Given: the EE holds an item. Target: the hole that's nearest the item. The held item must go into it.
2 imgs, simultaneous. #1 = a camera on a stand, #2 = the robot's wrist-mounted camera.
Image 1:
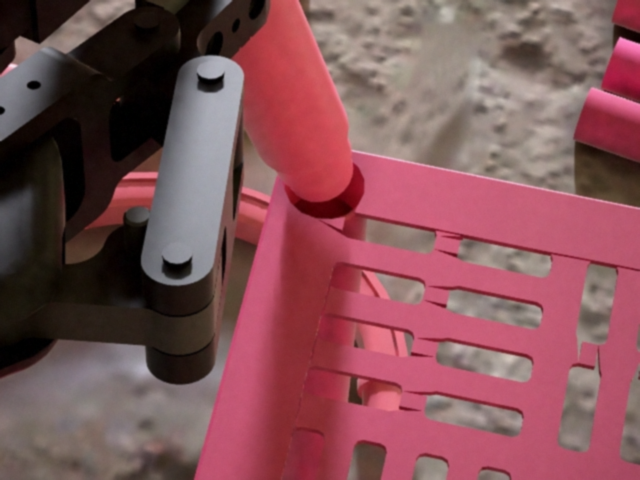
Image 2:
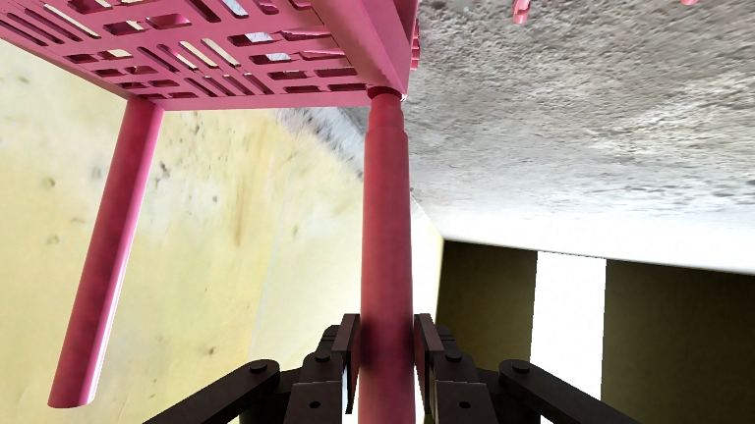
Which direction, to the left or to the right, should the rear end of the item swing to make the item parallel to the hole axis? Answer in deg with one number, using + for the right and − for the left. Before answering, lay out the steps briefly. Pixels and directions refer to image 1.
Leading end at [319, 171]
50 mm back along its center line: [279, 85]
If it were straight, that would be at [327, 59]
The difference has a component of 46.1 px to the left
At about 4.12 px/mm, that's 46.1 / 4.12 = 11.2 mm
Its rear end leans asin(11.2 / 50) = 13° that way, so its leading end points to the right
Answer: 13

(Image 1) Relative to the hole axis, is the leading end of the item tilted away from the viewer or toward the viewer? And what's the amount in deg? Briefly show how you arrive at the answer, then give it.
Leading end at [319, 171]
50 mm back along its center line: [279, 85]
If it were straight, that would be at [327, 59]
The difference has a component of 24.4 px toward the viewer
At about 3.36 px/mm, that's 24.4 / 3.36 = 7.3 mm
Its rear end leans asin(7.3 / 50) = 8° that way, so its leading end points away from the viewer
Answer: Away, 8 degrees

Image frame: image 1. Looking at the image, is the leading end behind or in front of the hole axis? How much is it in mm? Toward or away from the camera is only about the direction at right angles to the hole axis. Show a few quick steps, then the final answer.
Image 1: leading end at [319, 171], hole at [324, 185]
Image 2: leading end at [386, 104], hole at [384, 95]
Let g be the gap along the axis, d the offset away from image 1's camera, and s the offset to the right in image 1
s ≈ -1.5 mm
In image 1 it looks 3.7 mm out along the axis: 0.54 g + 0.84 d = 3.7
In image 2 it looks 4.9 mm out along the axis: 0.89 g + 0.39 d + 0.24 s = 4.9
Solving: g = 5.5 mm, d = 0.8 mm
Answer: Behind, 0.8 mm

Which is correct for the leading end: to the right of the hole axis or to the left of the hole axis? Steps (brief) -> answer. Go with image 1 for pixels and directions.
Leading end at [319, 171], hole at [324, 185]
Gap along the axis ≈ 5.5 mm
Pushed straight in, it lands at [319, 182]
Its miss has a component of 5.7 px to the left
Scale that way ≈ 3.75 px/mm
Offset = 5.7 / 3.75 = 1.5 mm
Answer: Left
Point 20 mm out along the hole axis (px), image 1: [327, 143]
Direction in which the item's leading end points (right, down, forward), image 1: [0.20, 0.38, 0.90]
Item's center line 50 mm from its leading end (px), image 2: [386, 179]
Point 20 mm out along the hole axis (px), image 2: [379, 126]
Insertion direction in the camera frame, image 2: [0.14, -0.98, 0.15]
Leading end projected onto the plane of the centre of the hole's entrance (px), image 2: [387, 95]
